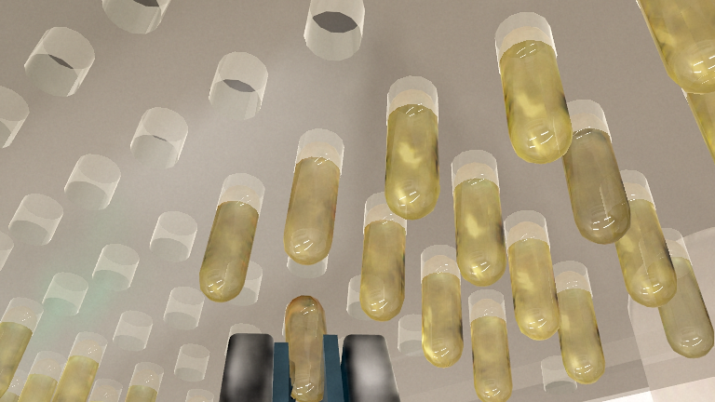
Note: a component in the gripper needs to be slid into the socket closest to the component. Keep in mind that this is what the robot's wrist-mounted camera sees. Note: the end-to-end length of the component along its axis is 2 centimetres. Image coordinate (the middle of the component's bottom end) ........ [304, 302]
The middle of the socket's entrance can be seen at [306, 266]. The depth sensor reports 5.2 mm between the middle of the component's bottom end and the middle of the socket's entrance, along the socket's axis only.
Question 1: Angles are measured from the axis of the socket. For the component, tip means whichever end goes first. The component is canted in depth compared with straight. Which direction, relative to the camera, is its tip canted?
Away from the camera
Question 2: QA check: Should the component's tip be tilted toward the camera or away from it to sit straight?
The tip should be tilted 18° toward the camera.
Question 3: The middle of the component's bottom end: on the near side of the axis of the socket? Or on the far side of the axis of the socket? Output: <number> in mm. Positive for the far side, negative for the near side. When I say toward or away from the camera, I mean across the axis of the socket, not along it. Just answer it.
2
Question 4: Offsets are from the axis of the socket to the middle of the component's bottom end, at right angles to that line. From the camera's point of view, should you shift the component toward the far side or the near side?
The near side
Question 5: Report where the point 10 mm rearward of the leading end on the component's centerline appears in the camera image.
[306, 347]
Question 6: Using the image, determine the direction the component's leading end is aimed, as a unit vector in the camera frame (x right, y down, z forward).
[-0.11, -0.52, 0.85]
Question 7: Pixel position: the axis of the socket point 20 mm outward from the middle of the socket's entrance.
[290, 383]
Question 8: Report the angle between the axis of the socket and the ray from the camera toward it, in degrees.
55
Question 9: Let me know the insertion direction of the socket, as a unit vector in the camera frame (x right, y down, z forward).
[0.06, -0.75, 0.66]
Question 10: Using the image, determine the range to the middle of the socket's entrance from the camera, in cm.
10.4 cm
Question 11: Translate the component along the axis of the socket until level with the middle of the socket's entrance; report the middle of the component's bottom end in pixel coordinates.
[307, 274]
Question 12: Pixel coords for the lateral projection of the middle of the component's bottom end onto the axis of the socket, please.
[302, 294]
